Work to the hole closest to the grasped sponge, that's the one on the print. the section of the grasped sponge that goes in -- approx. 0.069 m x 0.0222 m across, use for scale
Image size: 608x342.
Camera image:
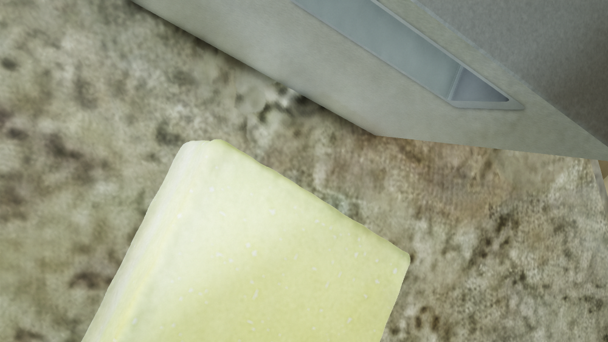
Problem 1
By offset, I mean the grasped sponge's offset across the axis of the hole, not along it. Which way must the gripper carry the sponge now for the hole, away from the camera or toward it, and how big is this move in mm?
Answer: Toward the camera, 19.4 mm.
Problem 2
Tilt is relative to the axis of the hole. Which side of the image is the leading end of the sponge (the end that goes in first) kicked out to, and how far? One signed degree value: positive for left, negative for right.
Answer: -2°
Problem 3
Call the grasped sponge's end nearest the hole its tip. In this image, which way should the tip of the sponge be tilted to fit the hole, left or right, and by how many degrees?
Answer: Left, 2 degrees
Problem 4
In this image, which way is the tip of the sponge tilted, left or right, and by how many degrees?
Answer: Right, 2 degrees
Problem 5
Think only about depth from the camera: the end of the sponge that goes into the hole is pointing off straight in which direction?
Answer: Away from the camera
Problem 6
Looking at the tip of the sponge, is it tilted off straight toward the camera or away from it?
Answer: Away
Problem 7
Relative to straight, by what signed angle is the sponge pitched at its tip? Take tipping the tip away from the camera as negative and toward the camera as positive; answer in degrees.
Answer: -8°
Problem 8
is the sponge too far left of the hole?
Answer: yes
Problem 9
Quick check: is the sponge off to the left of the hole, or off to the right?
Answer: It's off to the left.
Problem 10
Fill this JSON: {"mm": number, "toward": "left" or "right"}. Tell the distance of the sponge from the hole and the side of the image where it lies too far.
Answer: {"mm": 4.1, "toward": "left"}
